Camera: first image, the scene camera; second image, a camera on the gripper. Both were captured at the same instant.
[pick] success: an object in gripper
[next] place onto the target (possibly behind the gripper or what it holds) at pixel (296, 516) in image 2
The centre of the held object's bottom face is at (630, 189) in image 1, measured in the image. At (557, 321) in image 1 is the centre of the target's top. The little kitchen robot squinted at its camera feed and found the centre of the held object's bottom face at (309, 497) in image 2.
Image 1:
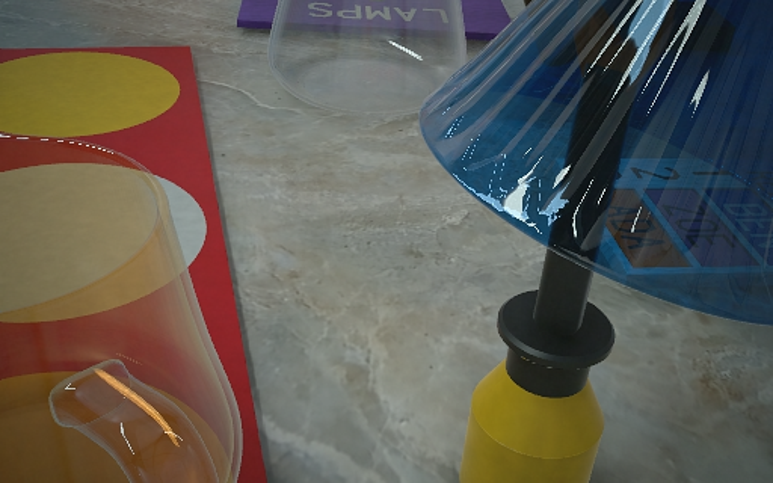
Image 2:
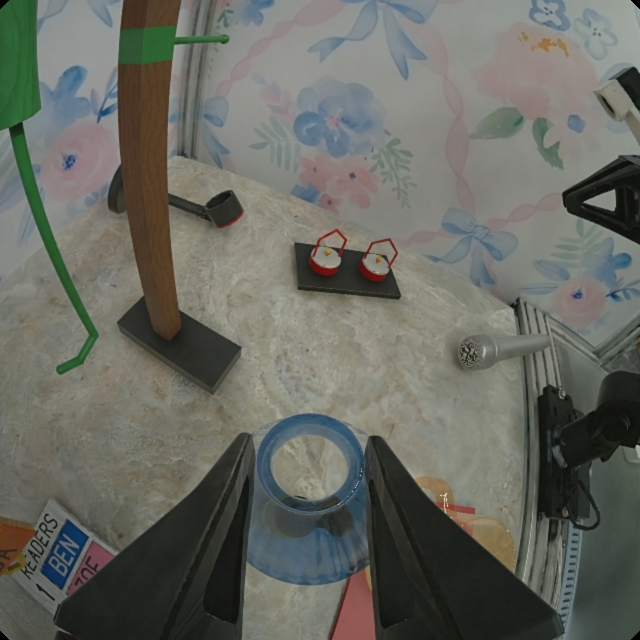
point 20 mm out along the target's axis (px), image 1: (572, 254)
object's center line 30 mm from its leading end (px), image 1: (695, 60)
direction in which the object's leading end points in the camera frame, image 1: [-0.31, 0.83, 0.46]
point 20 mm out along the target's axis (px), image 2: (303, 516)
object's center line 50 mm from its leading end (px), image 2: (309, 479)
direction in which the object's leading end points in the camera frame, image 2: [-0.03, 0.65, 0.76]
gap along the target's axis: 42.4 mm
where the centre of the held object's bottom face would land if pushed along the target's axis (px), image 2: (293, 501)
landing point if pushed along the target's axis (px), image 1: (591, 344)

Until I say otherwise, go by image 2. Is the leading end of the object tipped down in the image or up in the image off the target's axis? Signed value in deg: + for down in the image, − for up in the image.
4

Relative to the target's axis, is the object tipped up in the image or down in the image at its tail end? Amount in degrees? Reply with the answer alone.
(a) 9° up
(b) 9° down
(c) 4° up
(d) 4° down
c

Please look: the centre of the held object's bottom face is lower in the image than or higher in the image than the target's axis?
higher

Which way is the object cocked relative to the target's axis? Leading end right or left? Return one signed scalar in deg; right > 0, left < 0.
14

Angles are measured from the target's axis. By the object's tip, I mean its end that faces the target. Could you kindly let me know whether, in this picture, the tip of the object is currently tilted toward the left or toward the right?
The tip is tilted toward the right.
